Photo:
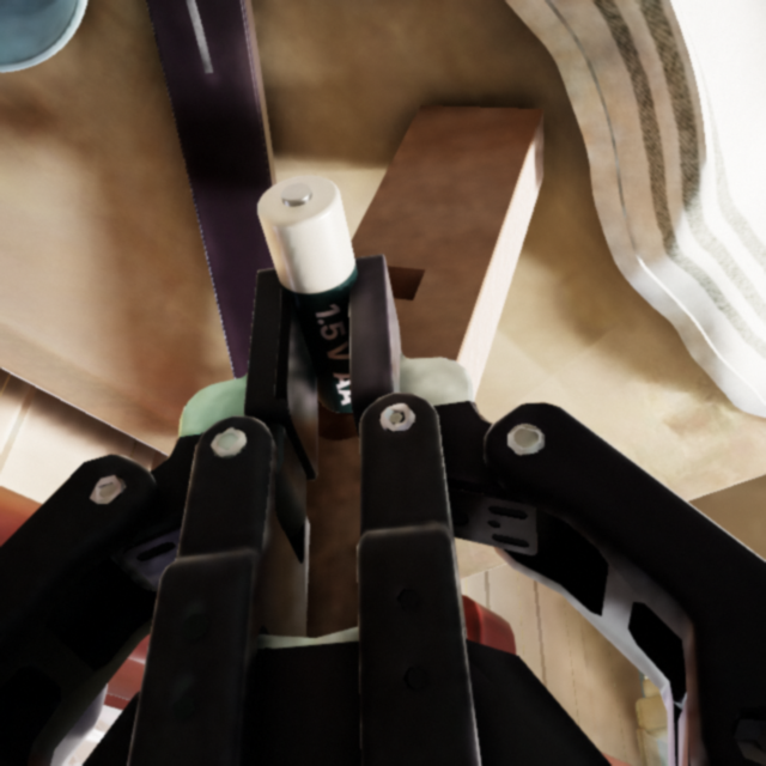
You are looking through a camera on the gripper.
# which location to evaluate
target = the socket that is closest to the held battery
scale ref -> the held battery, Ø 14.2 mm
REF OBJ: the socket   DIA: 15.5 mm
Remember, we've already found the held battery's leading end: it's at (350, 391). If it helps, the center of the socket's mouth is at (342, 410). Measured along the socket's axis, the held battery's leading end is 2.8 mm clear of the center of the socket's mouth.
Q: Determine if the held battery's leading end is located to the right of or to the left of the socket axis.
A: right
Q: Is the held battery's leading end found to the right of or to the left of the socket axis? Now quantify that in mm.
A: right, 2.9 mm
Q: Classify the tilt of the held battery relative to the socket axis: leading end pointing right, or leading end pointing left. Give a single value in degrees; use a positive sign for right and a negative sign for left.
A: -1
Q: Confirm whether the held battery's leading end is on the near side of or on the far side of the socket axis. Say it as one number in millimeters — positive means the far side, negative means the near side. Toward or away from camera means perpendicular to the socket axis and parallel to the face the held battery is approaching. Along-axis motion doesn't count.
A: 2.2
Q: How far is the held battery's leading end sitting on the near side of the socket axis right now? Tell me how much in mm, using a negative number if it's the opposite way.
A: -2.2
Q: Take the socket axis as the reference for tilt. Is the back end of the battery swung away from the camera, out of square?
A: Yes
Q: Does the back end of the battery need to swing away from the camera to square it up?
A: No
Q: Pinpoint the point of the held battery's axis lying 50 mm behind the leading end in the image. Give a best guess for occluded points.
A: (296, 193)
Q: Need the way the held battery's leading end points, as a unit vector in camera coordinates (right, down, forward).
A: [0.15, 0.67, 0.73]
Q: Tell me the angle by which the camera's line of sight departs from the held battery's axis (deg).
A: 43 degrees
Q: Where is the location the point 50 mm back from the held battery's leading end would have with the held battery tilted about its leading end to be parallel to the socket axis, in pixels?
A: (294, 199)
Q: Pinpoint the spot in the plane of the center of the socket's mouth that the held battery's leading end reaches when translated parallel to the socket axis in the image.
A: (352, 399)
